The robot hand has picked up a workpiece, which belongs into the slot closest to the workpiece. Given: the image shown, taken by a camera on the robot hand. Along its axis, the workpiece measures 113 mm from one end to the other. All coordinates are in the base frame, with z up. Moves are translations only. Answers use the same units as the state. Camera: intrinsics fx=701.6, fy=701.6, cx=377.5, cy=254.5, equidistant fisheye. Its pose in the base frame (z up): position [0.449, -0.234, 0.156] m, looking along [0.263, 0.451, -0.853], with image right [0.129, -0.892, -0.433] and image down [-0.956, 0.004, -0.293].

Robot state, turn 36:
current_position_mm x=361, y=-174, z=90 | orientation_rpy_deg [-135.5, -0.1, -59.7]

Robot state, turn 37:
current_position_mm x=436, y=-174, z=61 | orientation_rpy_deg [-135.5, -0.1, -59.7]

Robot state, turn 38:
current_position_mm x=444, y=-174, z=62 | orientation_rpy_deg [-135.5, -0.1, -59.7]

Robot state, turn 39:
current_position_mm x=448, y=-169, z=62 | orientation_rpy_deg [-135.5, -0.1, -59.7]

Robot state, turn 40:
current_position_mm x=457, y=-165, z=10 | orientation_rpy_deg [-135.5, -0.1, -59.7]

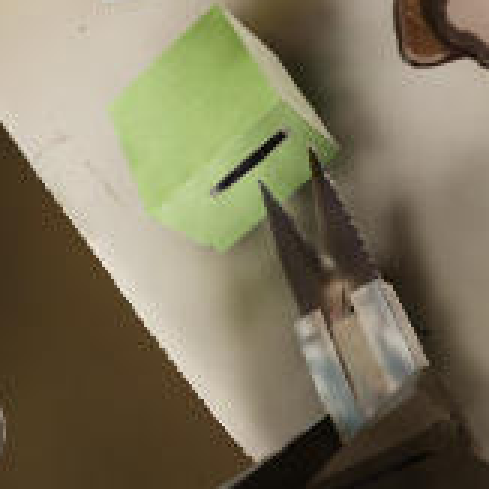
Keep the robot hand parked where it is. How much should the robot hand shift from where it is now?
x=0, y=0, z=0

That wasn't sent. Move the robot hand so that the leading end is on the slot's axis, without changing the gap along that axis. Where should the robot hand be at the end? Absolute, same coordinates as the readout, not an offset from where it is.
x=452, y=-159, z=10

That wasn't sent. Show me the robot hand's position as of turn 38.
x=444, y=-174, z=62
